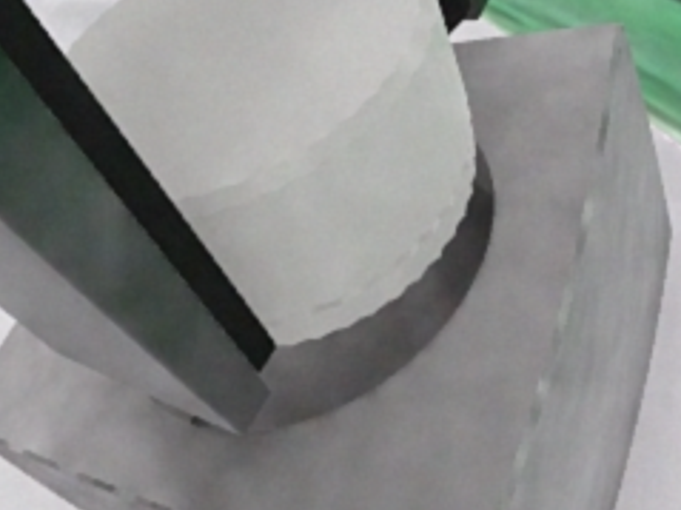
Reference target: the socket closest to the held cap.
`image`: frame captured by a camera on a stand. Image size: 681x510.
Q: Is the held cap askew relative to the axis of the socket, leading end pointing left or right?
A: Left
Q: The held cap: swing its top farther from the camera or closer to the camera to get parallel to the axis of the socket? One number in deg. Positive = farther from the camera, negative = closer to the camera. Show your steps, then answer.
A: Leading end at (286, 184)
10 mm back along its center line: (249, 113)
If it were straight, that would be at (235, 113)
The difference has a component of 7.0 px closer to the camera
At about 5.27 px/mm, that's 7.0 / 5.27 = 1.3 mm
Its top leans asin(1.3 / 10) = 7° that way, so its leading end points farther from the camera
So: 7
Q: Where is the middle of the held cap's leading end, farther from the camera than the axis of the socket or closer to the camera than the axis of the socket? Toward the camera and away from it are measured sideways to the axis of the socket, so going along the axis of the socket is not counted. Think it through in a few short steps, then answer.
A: Leading end at (286, 184), socket at (294, 245)
Gap along the axis ≈ 5.4 mm
Pushed straight in, it lands at (311, 219)
Its miss has a component of 10.8 px farther from the camera
Scale that way ≈ 6.06 px/mm
Offset = 10.8 / 6.06 = 1.8 mm
So: Farther
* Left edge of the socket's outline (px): (129, 362)
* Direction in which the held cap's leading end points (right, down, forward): [0.44, 0.63, 0.64]
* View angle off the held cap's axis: 47 degrees
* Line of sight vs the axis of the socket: 51 degrees
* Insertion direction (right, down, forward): [0.56, 0.64, 0.52]
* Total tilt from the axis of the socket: 10 degrees
